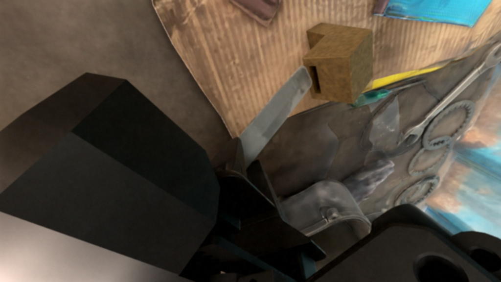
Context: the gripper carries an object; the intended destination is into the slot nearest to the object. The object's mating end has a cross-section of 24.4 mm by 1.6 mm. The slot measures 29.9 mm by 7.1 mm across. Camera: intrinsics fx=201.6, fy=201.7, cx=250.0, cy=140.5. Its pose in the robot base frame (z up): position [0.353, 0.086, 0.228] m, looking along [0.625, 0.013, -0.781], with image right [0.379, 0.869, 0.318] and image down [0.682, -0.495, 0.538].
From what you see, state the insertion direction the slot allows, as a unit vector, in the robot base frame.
[0.00, 0.89, -0.45]

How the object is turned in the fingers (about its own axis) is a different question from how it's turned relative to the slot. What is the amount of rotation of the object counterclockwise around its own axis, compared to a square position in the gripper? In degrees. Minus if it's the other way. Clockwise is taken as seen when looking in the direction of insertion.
0

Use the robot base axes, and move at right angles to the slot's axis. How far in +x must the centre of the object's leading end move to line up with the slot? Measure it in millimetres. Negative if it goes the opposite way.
+9.5

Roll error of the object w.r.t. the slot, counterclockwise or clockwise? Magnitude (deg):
8° counterclockwise

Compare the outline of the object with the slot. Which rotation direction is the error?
Counterclockwise

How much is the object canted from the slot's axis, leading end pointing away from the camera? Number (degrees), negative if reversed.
-6

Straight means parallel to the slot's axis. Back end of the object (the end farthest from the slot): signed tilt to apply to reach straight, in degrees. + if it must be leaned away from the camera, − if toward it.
-6°

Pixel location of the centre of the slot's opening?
(315, 80)

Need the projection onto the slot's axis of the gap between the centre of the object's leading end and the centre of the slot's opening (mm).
4.0

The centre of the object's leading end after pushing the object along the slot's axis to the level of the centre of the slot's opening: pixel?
(310, 71)

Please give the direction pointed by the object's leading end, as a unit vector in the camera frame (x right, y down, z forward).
[0.62, -0.74, 0.25]

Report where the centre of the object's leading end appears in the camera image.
(308, 73)

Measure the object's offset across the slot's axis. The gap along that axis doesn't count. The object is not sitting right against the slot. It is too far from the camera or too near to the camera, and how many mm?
Too near to the camera, by 4.3 mm.

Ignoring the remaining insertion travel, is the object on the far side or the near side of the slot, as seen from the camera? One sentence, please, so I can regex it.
It is on the near side.

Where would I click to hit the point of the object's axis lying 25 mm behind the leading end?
(293, 92)
